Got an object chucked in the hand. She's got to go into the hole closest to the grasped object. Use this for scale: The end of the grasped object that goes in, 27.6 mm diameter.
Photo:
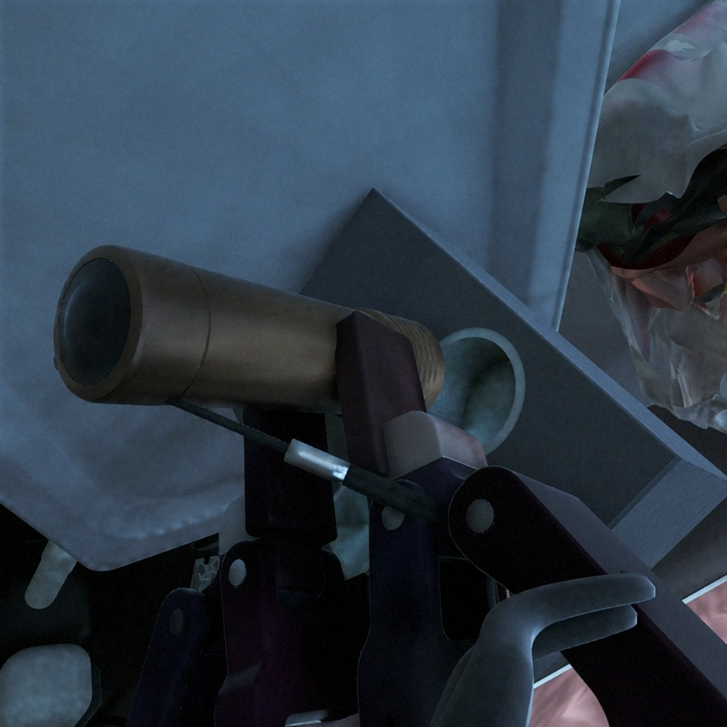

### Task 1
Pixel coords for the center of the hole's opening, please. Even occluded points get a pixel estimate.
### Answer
[463, 393]
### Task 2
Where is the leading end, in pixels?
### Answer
[401, 370]
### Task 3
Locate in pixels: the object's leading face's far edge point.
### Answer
[362, 356]
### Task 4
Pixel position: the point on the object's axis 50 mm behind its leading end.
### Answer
[273, 350]
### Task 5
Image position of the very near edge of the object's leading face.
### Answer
[443, 386]
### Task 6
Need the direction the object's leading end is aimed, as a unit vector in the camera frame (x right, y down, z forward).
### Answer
[0.58, 0.09, 0.81]
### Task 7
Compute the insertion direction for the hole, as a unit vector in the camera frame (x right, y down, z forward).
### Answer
[0.68, 0.27, 0.68]
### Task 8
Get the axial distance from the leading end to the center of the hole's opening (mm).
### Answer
8.8 mm
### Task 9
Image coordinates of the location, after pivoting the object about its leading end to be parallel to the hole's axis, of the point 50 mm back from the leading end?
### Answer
[254, 310]
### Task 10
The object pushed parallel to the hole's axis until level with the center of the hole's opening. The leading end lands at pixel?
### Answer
[421, 378]
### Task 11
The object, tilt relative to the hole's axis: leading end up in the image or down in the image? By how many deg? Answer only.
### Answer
up, 7 degrees
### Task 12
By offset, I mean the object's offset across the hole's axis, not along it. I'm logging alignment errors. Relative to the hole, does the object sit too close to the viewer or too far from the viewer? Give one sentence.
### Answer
It sits too far from the viewer.
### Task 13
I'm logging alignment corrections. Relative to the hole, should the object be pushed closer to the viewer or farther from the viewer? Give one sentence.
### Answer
It should be pushed closer to the viewer.
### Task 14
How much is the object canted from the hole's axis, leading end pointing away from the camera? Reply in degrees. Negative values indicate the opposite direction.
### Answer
12
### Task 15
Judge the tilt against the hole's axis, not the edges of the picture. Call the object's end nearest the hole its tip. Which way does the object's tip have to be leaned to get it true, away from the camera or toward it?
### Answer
Toward
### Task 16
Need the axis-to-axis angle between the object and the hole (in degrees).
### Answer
14 degrees
